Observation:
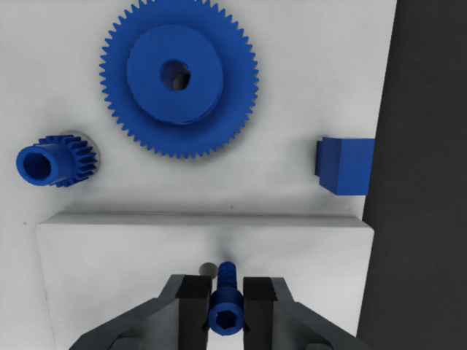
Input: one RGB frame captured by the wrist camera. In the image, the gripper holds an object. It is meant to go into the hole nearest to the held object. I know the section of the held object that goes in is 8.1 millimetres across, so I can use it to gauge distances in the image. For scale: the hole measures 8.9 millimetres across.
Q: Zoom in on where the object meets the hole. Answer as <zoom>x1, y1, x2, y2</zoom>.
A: <zoom>170, 250, 270, 350</zoom>
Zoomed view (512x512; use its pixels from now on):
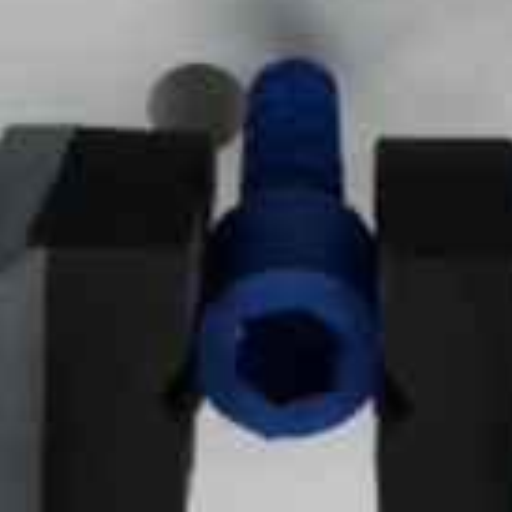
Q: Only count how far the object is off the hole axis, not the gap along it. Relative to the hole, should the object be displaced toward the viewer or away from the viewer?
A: Away from the viewer
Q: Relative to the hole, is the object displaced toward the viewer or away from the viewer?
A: Toward the viewer
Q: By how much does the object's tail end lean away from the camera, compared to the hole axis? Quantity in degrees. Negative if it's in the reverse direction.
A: -3
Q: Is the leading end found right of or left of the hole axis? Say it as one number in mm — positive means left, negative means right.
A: -8.3
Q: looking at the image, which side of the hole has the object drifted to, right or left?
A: right
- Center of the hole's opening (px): [197, 109]
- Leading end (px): [292, 96]
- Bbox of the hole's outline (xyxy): [147, 65, 247, 153]
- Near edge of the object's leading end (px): [295, 53]
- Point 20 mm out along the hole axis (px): [176, 282]
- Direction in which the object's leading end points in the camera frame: [-0.02, -0.17, 0.99]
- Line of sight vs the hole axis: 36 deg
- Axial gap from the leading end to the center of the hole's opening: 2.5 mm
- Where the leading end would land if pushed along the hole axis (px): [292, 79]
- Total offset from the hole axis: 9.0 mm
